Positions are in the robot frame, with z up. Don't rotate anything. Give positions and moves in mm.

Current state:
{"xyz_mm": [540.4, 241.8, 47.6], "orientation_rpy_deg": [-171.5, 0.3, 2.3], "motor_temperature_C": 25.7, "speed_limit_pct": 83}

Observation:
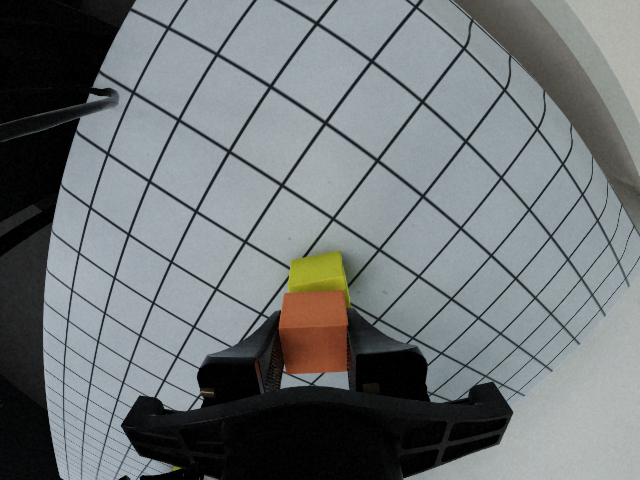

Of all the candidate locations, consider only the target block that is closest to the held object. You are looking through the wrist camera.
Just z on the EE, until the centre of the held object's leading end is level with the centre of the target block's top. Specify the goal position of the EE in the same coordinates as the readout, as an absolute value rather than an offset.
[540.4, 241.8, 43.1]
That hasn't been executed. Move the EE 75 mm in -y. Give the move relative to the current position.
[0.0, -75.0, 0.0]
